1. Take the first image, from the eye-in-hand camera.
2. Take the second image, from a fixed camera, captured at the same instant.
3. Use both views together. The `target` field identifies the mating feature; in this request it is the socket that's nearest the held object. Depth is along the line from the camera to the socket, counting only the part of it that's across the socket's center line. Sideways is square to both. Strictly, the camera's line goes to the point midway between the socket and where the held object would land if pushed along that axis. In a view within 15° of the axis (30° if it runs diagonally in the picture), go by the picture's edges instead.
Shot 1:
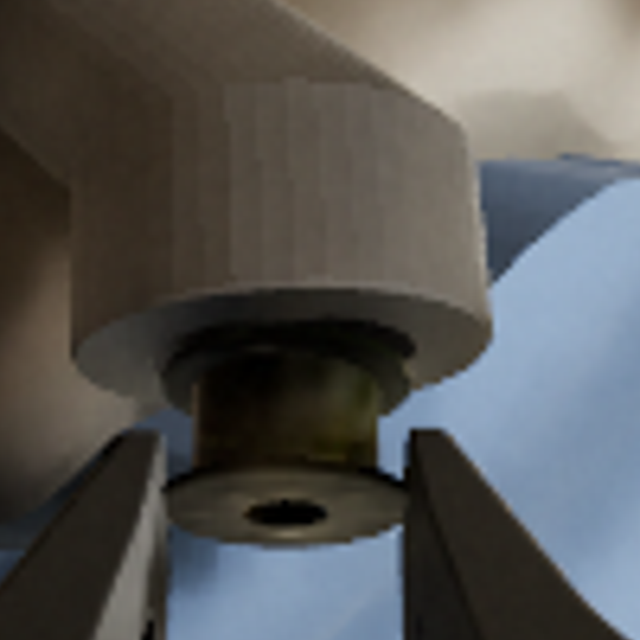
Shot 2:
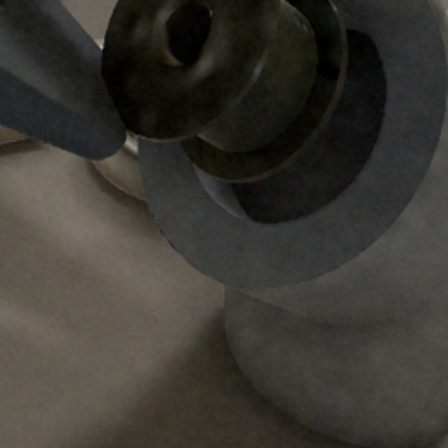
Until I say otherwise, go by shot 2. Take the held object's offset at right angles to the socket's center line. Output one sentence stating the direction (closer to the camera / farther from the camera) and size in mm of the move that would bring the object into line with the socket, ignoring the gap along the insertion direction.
Move it 2.3 mm closer to the camera.
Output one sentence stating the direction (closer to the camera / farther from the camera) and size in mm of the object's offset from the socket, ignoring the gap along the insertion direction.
The object is 2.3 mm farther from the camera.
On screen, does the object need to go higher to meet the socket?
No
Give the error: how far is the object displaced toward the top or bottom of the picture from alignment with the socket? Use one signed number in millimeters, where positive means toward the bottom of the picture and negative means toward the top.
-1.1 mm
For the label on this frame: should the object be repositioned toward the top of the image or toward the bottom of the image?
Bottom
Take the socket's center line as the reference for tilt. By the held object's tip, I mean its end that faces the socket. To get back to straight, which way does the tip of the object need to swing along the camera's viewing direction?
Away from the camera
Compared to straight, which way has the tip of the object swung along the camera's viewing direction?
Toward the camera
